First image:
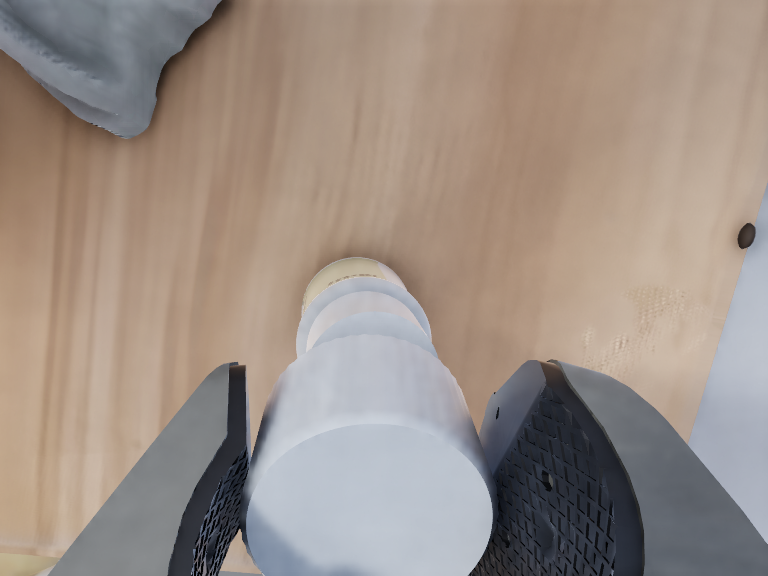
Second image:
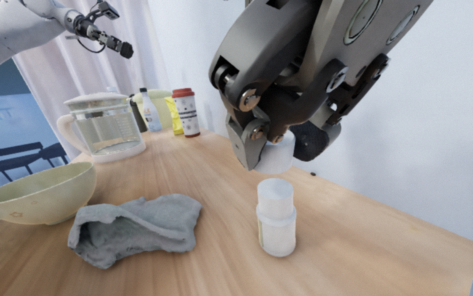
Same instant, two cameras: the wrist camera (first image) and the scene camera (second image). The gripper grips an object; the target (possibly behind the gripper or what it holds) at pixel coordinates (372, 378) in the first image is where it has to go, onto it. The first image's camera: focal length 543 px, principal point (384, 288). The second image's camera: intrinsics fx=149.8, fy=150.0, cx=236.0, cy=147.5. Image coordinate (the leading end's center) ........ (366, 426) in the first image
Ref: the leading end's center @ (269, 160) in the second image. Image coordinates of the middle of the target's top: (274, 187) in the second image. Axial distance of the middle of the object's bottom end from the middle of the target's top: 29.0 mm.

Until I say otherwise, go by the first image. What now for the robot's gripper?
Tilt the object's back end 4.4° right and 8.2° closer to the camera, pivoting on its leading end. Move the object 3.3 mm right and 2.7 mm farther from the camera. Then guide it straight on.
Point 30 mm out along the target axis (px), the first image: (387, 438)
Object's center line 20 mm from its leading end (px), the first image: (369, 507)
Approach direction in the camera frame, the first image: [-0.11, -0.20, 0.97]
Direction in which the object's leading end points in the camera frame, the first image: [-0.06, -0.35, 0.94]
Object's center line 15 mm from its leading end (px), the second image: (269, 144)
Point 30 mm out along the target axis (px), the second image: (273, 158)
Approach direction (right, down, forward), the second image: [0.12, 0.93, 0.35]
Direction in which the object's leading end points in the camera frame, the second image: [0.06, 0.87, 0.49]
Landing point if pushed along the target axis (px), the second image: (270, 188)
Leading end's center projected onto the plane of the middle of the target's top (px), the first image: (356, 370)

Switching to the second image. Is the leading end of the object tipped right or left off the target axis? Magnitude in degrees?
Left, 5.3°

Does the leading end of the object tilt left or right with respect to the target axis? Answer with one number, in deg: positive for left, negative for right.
5.3

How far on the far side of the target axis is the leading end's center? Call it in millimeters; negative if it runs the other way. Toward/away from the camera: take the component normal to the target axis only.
-1.8
